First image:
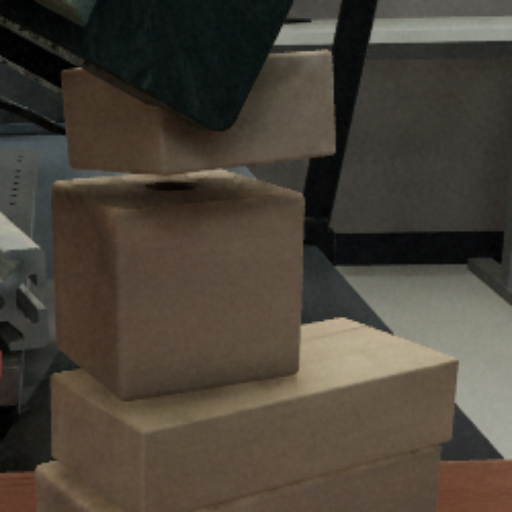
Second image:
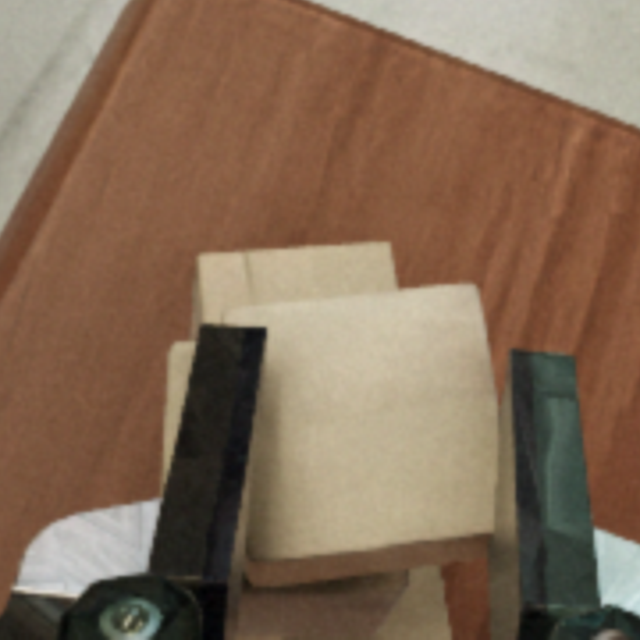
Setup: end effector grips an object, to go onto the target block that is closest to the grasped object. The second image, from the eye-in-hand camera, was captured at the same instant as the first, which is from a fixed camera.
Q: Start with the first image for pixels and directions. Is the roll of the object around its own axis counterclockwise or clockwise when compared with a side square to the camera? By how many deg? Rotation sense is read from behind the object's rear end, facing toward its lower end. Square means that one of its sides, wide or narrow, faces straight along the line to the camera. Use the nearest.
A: 32.5° counterclockwise

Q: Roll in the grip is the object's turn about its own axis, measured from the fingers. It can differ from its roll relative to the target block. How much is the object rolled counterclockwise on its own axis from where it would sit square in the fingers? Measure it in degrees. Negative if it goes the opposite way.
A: +12.0

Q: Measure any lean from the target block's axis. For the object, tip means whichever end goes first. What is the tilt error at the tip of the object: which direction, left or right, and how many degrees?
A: Right, 3.5°

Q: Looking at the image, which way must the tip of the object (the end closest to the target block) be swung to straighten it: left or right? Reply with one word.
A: left

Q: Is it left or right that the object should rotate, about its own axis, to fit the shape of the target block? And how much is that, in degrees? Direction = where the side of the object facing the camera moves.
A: 6.6° left

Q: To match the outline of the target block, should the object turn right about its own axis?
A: No

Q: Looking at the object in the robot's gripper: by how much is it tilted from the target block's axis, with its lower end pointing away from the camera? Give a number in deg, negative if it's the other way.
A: -4.2

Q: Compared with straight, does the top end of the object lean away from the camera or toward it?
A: away

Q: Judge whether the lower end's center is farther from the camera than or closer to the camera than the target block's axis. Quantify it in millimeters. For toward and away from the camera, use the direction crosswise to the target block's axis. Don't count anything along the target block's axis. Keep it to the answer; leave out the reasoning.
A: 7 mm closer
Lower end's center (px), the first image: (196, 162)
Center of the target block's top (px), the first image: (172, 185)
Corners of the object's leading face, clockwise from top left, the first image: (62, 168), (222, 150), (340, 154), (163, 176)
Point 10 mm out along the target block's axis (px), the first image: (172, 120)
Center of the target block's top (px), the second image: (287, 461)
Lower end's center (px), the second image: (360, 450)
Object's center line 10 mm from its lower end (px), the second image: (364, 426)
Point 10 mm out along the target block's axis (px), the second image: (296, 436)
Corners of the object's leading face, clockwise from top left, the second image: (223, 348), (465, 321), (503, 557), (245, 593)
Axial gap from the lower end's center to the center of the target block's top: 5 mm
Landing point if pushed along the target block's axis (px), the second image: (355, 462)
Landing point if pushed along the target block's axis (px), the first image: (196, 193)

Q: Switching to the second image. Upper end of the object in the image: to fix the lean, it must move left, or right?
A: right
